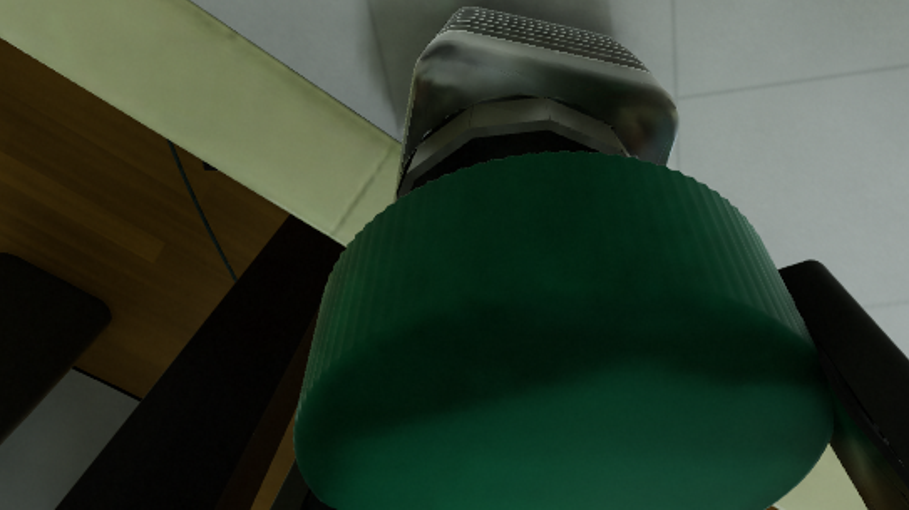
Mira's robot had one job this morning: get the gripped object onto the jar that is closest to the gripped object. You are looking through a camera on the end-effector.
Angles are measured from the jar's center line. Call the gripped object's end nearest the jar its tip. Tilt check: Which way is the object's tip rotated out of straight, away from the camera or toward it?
The tip is rotated 14.4° toward the camera.
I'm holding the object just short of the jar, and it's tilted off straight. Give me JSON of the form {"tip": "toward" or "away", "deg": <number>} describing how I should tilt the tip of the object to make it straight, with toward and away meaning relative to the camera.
{"tip": "away", "deg": 14.4}
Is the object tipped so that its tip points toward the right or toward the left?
Its tip points toward the left.
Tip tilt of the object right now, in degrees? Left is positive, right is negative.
+1.6°
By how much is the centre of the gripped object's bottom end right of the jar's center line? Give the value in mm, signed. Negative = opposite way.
3.0
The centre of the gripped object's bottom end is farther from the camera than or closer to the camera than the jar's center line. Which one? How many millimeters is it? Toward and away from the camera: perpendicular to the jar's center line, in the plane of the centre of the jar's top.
Closer, 6.0 mm
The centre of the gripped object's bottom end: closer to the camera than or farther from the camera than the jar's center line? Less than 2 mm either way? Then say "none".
Closer
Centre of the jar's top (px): [524, 258]
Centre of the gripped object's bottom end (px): [548, 334]
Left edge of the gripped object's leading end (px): [329, 355]
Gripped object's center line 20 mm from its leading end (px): [564, 459]
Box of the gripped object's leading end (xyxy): [321, 150, 771, 450]
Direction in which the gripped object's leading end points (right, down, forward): [-0.05, -0.62, 0.78]
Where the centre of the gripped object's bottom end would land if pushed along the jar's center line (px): [537, 231]
